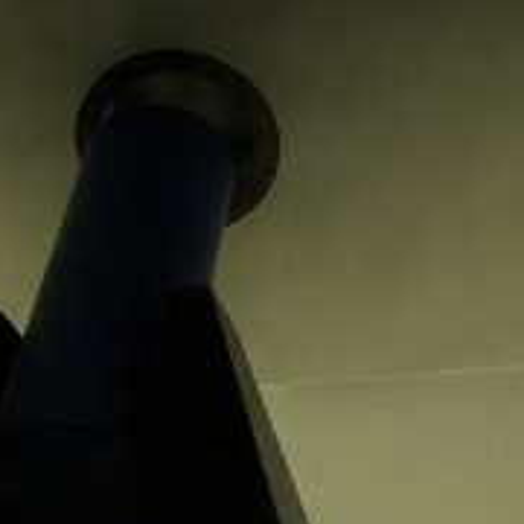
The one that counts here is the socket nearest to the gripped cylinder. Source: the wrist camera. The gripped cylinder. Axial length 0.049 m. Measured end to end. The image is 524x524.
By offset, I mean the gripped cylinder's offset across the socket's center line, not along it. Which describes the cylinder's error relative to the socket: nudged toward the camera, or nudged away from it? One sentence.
It's nudged away from the camera.
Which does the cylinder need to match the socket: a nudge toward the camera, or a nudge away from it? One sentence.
It needs a nudge toward the camera.
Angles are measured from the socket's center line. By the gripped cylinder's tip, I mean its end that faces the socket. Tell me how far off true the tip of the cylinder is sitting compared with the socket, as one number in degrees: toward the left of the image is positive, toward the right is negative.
3°
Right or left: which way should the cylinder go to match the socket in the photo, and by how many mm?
Right, 1 mm
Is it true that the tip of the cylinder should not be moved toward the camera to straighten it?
Yes
